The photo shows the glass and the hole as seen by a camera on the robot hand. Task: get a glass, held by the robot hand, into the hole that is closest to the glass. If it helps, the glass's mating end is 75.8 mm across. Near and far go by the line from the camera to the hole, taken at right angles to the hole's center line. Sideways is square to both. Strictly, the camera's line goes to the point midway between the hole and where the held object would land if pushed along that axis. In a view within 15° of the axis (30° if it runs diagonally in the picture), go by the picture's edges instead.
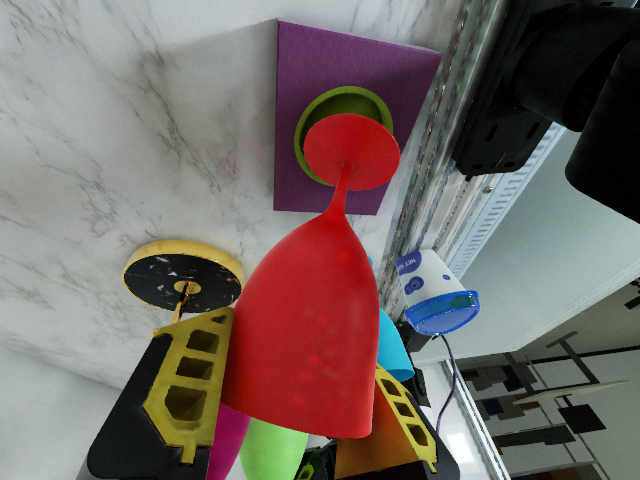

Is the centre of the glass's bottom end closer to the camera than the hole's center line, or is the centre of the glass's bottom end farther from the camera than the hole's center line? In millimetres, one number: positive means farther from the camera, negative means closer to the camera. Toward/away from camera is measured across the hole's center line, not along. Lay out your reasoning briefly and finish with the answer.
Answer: Leading end at (350, 157), hole at (344, 143)
Gap along the axis ≈ 27.3 mm
Pushed straight in, it lands at (343, 142)
Its miss has a component of 1.0 px closer to the camera
Scale that way ≈ 1.07 px/mm
Offset = 1.0 / 1.07 = 0.9 mm
=> -0.9
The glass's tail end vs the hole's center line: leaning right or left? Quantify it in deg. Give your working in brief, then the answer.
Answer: Leading end at (350, 157)
50 mm back along its center line: (336, 209)
If it were straight, that would be at (365, 194)
The difference has a component of 33.8 px left
At about 1.5 px/mm, that's 33.8 / 1.5 = 22.5 mm
Its tail end leans asin(22.5 / 50) = 27° that way, so its leading end points right
=> Left, 27 degrees
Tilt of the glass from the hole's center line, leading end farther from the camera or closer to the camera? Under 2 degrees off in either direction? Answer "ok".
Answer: Closer
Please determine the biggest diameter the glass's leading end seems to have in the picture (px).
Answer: 97 px
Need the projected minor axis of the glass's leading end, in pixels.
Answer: 75 px
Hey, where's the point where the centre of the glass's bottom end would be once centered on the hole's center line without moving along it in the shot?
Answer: (350, 158)
